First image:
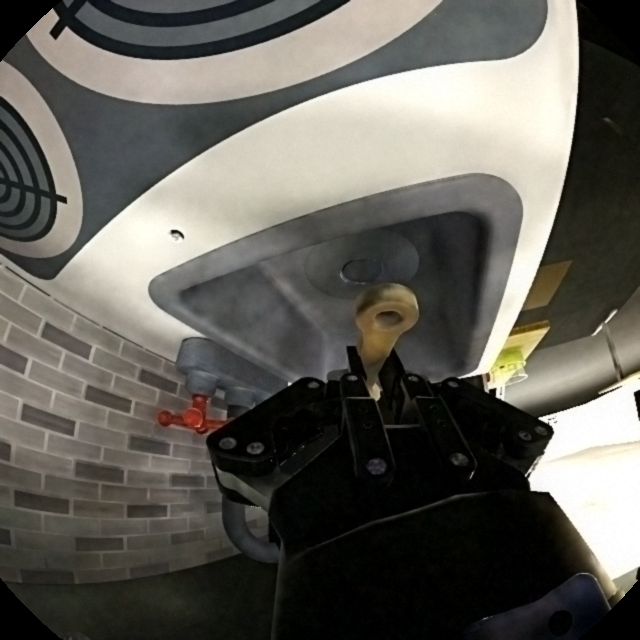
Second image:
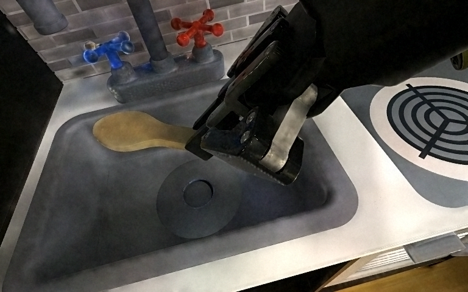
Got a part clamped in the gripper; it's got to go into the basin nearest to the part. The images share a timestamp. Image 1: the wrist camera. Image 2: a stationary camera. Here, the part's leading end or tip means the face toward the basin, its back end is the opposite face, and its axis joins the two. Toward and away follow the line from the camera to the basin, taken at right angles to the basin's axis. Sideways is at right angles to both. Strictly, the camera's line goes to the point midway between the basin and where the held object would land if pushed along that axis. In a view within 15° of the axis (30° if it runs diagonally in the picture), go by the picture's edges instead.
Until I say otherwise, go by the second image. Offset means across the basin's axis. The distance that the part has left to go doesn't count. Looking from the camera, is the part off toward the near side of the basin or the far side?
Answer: Near side
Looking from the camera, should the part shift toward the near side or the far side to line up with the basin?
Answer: Far side
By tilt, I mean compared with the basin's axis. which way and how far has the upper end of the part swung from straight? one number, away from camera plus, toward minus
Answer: -4°
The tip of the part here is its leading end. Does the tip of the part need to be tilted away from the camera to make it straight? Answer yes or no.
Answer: no
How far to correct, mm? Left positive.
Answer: 8.8 mm
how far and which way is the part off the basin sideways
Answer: 8.8 mm right
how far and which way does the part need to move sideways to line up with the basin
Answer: 8.8 mm left
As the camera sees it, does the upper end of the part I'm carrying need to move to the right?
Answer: No
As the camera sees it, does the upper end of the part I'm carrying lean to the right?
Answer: Yes
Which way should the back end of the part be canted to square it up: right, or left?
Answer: It should be canted left.
